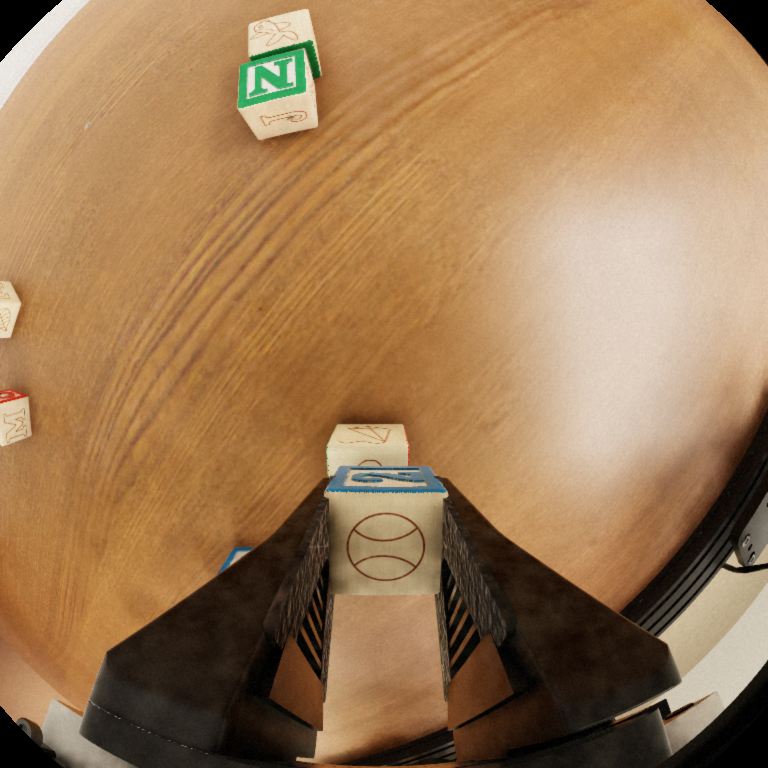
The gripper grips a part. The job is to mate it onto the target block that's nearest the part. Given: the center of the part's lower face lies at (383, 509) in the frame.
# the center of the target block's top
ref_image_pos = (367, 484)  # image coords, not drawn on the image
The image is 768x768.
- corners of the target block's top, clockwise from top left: (324, 445), (409, 445), (408, 518), (329, 518)
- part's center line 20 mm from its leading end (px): (385, 532)
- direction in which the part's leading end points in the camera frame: [-0.02, 0.03, 1.00]
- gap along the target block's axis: 15.1 mm
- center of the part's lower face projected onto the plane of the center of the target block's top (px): (383, 489)
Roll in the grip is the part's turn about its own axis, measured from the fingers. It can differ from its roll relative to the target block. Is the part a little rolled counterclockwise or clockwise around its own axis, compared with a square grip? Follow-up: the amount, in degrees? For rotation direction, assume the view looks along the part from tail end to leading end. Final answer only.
0°
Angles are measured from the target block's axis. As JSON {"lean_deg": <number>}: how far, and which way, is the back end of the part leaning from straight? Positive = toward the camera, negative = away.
{"lean_deg": 10}
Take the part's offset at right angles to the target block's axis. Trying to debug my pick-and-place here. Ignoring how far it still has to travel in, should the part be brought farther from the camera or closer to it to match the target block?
Closer
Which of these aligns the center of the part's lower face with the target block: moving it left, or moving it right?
left
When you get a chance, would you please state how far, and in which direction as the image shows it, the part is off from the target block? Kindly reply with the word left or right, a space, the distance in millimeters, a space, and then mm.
right 5.8 mm
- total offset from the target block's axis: 6.1 mm
